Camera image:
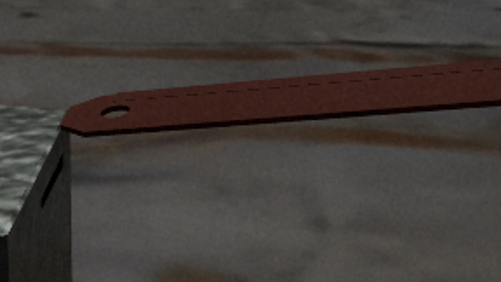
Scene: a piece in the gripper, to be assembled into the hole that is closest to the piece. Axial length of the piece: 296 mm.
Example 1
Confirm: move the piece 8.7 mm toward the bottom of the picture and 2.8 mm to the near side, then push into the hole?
Not yet. Swing the piece's back end 8 degrees toward the bottom of the picture and 6 degrees to the far side, pivoting on its leading end. Then make that move, and slide it straight in.

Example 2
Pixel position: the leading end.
(65, 118)

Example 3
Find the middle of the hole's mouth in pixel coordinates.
(52, 181)

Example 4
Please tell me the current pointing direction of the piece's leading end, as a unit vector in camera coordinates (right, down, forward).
[-0.92, 0.07, 0.39]

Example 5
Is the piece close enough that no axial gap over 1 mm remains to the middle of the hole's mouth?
yes

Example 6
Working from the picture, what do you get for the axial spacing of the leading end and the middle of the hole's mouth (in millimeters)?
0.5 mm

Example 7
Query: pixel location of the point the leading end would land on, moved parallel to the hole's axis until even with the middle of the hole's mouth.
(61, 117)

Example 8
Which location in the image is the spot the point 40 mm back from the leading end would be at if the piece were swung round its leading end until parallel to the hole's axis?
(374, 140)
